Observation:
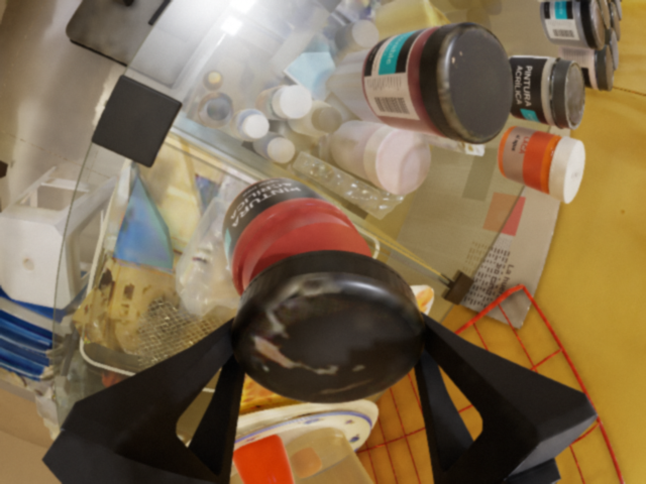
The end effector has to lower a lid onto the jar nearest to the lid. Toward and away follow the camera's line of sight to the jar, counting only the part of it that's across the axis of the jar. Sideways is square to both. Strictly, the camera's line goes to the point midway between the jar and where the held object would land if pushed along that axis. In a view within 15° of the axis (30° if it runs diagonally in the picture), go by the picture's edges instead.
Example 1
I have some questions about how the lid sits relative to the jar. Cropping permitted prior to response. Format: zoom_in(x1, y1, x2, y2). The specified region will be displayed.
zoom_in(190, 194, 480, 484)
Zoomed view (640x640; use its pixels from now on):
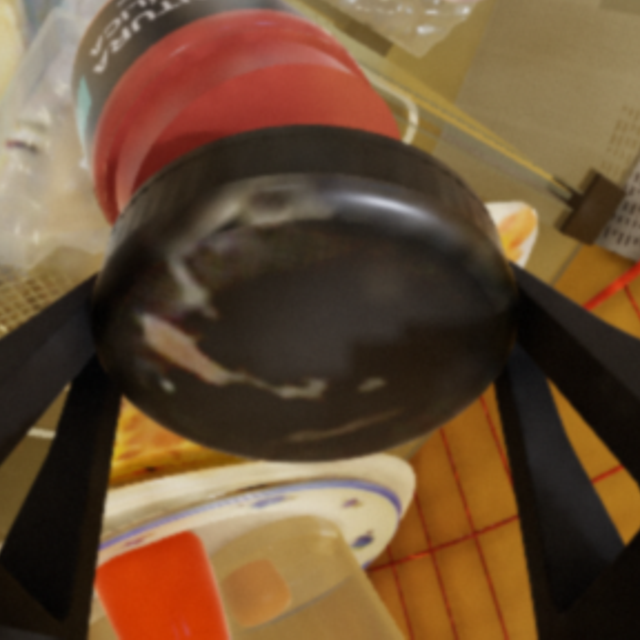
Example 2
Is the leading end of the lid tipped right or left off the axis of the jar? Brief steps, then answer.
Leading end at [304, 298]
10 mm back along its center line: [305, 342]
If it were straight, that would be at [330, 336]
The difference has a component of 23.0 px left
At about 6.19 px/mm, that's 23.0 / 6.19 = 3.7 mm
Its rear end leans asin(3.7 / 10) = 22° that way, so its leading end points right
Final answer: right
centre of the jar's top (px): [275, 203]
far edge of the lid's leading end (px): [369, 401]
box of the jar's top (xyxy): [126, 62, 402, 316]
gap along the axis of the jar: 26.2 mm
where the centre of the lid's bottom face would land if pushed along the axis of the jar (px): [250, 215]
